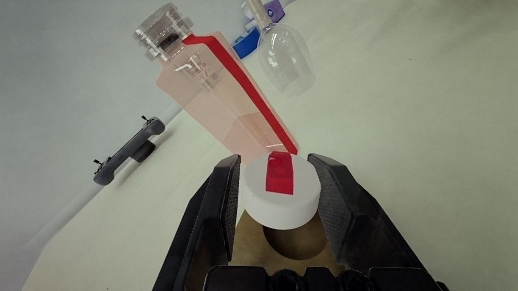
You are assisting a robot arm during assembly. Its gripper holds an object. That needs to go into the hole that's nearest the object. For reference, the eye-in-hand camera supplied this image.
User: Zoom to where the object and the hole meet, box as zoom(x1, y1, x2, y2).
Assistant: zoom(190, 140, 340, 290)
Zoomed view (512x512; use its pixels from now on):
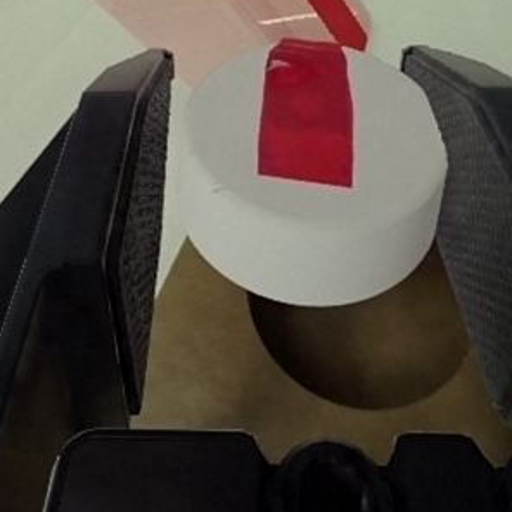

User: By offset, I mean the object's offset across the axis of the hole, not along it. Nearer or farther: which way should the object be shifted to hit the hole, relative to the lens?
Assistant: Nearer

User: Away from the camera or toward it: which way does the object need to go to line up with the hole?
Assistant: toward

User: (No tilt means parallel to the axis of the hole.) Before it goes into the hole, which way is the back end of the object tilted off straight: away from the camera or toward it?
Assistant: The back end is tilted 11.7° away from the camera.

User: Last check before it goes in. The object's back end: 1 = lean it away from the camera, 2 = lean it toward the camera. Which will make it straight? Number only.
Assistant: 2

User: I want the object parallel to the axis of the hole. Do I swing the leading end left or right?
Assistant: Right

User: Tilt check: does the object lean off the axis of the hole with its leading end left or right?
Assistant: Left
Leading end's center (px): [305, 184]
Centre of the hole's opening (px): [360, 278]
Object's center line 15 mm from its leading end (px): [314, 115]
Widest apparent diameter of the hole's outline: 245 px
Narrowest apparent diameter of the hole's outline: 222 px
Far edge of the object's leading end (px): [312, 98]
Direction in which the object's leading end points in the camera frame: [-0.01, 0.81, 0.58]
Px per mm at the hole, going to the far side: 5.5
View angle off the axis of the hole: 21.7 deg
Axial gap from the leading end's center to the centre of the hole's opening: 26.9 mm
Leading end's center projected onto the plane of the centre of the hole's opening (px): [307, 256]
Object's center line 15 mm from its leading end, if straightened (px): [304, 131]
